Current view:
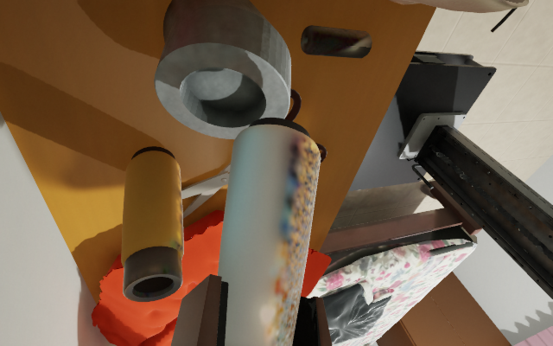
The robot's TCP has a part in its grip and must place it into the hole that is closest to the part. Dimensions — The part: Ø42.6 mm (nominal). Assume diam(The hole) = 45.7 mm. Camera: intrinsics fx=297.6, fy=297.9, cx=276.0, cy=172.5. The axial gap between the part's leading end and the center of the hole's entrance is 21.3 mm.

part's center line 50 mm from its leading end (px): (265, 234)
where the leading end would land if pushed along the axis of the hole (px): (280, 103)

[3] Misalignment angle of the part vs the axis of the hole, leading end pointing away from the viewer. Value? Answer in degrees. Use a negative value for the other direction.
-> -5

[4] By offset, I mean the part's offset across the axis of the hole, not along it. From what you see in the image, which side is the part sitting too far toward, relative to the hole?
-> The right
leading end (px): (279, 135)
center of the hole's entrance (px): (223, 101)
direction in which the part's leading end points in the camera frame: [0.12, -0.90, 0.42]
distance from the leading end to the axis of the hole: 30.6 mm
